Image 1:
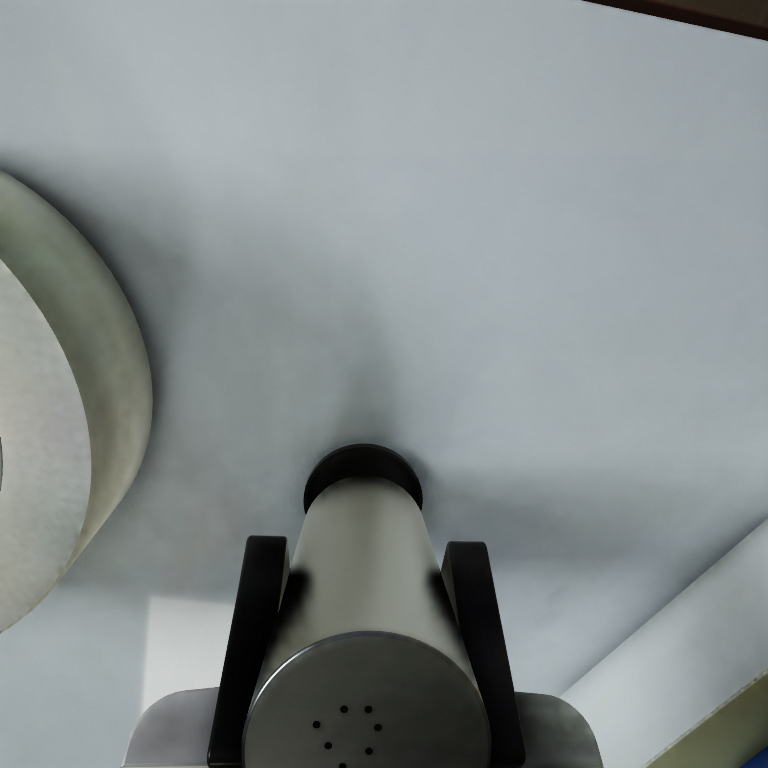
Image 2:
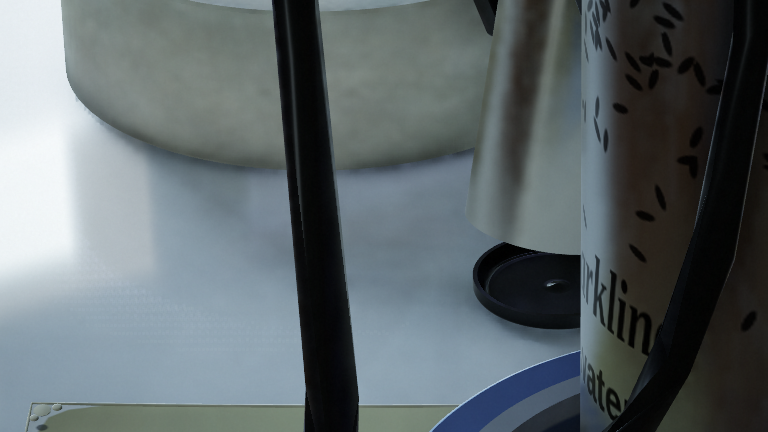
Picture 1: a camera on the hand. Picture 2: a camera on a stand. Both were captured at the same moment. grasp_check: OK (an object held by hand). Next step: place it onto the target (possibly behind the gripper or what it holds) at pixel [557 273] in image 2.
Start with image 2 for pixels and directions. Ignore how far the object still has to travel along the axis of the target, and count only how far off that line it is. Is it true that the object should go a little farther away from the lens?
Yes

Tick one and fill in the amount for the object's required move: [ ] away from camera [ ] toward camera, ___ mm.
Away from camera, 2 mm

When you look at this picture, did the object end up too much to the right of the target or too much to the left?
left

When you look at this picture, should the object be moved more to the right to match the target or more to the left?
right

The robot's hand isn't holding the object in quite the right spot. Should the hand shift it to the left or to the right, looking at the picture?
It should shift it to the right.

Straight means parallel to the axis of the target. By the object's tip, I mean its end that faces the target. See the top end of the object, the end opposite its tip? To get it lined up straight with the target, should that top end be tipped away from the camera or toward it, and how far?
Toward the camera, 8 degrees.

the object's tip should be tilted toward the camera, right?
no

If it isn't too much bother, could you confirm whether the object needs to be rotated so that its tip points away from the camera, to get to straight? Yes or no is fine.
Yes

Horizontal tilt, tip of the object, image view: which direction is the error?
Left

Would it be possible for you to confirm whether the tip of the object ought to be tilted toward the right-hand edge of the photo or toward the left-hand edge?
It ought to be tilted toward the right-hand edge.
